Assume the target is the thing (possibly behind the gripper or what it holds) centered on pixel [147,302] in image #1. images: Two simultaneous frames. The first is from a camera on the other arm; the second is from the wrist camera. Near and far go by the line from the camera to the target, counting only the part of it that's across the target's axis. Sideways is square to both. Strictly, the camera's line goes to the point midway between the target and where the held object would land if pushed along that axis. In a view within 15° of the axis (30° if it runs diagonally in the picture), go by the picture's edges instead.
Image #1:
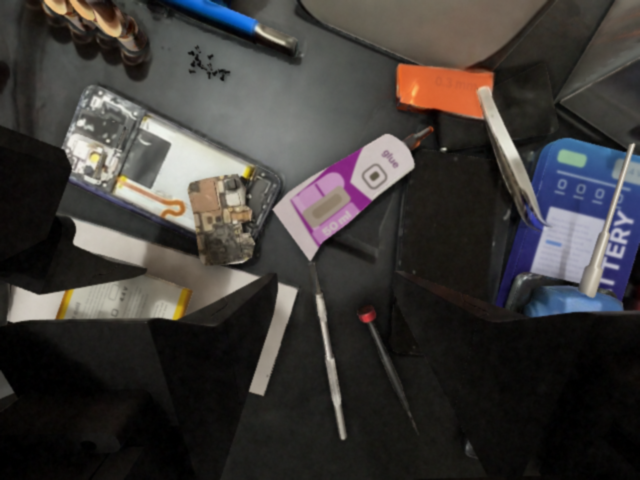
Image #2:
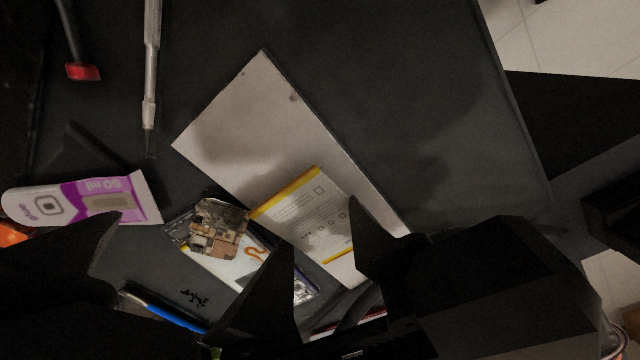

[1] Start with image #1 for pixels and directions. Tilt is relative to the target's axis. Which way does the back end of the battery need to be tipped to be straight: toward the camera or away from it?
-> The back end needs to be tipped toward the camera.
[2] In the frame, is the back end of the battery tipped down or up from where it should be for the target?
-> up
